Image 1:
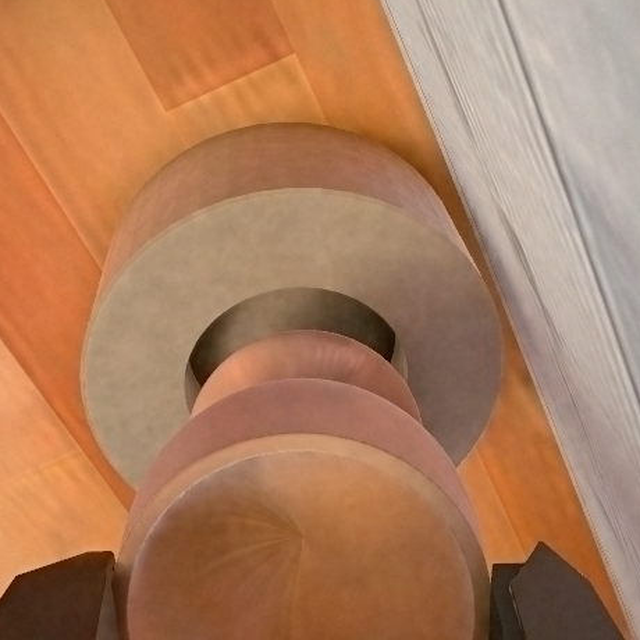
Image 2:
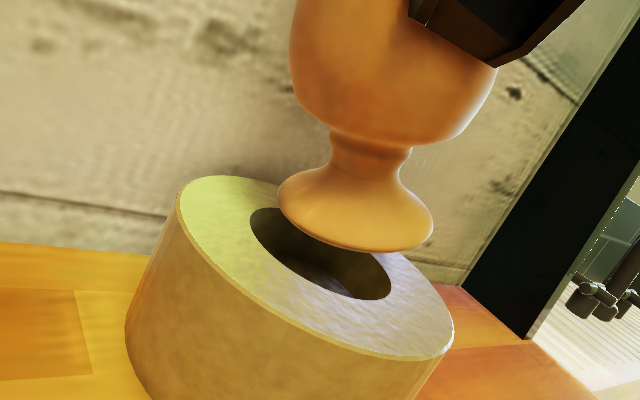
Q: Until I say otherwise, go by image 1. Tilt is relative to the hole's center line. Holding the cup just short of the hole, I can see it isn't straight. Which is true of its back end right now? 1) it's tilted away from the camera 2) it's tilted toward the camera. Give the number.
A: 2
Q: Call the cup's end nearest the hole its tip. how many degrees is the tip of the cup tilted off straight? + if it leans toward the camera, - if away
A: -18°
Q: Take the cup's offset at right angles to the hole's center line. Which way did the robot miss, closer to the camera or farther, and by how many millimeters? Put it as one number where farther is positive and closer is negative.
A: +3.3 mm
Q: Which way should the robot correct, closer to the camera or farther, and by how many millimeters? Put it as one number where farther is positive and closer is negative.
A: -3.3 mm
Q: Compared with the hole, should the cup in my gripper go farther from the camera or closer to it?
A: It should go closer to the camera.
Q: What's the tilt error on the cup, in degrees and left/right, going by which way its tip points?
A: 3° right
